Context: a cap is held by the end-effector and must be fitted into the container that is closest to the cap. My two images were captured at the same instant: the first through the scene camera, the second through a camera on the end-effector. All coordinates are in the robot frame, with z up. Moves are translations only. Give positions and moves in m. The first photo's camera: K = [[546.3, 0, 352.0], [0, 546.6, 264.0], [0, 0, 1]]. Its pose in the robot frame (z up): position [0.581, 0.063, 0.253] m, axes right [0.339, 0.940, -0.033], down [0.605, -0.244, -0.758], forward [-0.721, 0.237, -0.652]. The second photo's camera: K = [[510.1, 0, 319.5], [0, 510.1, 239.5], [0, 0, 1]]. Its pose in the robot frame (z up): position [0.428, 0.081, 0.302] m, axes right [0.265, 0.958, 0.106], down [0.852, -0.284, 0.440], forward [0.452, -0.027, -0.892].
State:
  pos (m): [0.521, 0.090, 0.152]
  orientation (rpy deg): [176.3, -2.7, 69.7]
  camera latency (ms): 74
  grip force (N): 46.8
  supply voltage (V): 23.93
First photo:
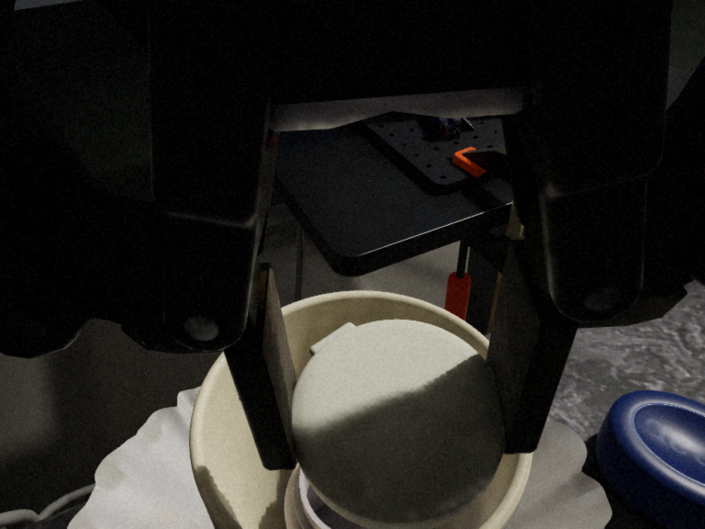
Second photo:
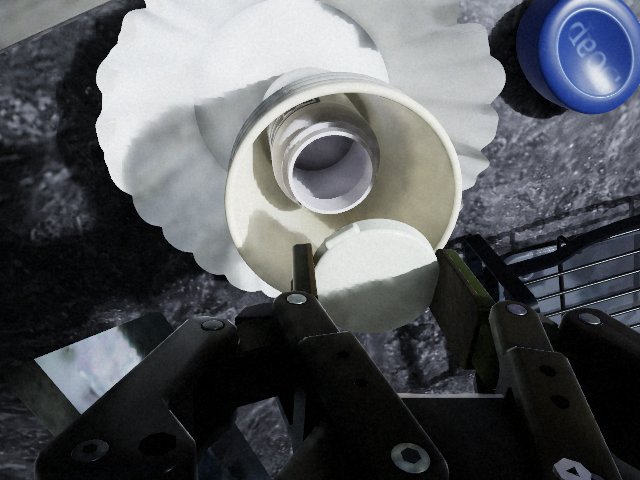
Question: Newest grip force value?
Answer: 46.8 N

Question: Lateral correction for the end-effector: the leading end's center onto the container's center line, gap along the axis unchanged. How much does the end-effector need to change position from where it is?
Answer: [-0.019, -0.002, 0.000]
